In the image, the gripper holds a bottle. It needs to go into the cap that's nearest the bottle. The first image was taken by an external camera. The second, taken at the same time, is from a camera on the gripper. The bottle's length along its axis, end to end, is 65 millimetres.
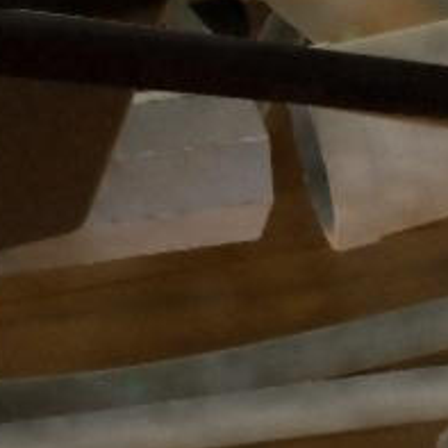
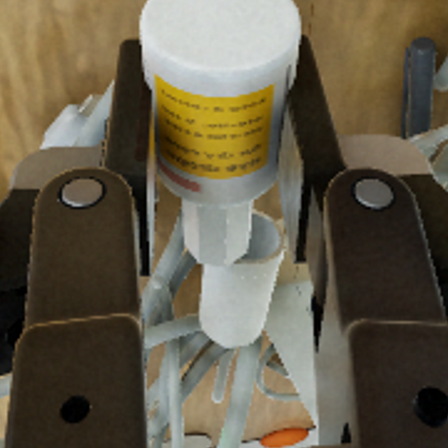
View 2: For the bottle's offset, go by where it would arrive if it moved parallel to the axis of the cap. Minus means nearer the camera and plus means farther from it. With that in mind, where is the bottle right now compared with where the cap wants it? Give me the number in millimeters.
-10.7 mm

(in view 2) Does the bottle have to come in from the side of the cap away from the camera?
No

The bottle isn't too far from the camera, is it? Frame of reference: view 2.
No, it isn't.

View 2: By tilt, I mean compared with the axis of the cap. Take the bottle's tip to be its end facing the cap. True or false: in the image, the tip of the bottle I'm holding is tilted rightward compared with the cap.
True

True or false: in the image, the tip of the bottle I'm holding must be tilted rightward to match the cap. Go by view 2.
False

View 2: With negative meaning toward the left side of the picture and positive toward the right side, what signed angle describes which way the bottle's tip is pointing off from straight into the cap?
+3.5°

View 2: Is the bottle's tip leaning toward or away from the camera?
It's leaning away from the camera.

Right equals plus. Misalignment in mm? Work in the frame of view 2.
-6.4 mm

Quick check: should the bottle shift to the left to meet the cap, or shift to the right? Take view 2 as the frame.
It should shift to the right.
